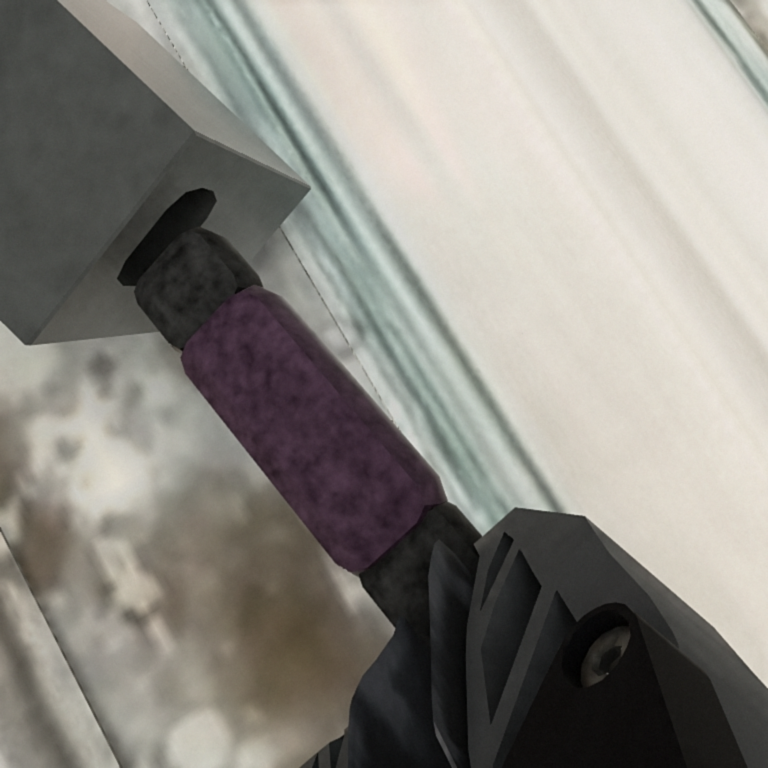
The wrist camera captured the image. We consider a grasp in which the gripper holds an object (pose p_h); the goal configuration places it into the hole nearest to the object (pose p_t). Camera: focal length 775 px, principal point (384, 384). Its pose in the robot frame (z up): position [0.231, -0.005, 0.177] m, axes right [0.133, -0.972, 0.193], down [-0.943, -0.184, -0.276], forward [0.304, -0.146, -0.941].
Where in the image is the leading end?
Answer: (171, 257)
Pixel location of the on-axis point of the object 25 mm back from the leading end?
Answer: (260, 366)
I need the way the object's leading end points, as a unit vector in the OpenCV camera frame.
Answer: [-0.64, -0.73, 0.24]
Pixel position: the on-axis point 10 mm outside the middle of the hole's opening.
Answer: (209, 278)
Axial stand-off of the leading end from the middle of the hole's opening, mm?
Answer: 4 mm
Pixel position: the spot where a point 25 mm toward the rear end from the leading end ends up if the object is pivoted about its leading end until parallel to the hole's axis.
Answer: (277, 360)
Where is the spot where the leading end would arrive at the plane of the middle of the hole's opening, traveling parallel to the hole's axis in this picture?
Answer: (155, 242)
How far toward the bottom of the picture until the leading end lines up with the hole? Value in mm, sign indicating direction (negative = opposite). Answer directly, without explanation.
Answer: -2
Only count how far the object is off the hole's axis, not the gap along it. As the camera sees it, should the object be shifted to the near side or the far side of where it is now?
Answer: the far side
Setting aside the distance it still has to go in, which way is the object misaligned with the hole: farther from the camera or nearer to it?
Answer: Nearer
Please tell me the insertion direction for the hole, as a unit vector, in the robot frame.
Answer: [0.57, 0.82, 0.00]
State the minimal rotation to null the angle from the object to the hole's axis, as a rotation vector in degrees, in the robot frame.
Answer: [7, -5, 9]
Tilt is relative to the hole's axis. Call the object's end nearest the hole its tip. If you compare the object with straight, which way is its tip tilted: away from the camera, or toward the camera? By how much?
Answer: Away from the camera, 11 degrees
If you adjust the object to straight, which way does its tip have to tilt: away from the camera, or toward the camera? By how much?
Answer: Toward the camera, 11 degrees
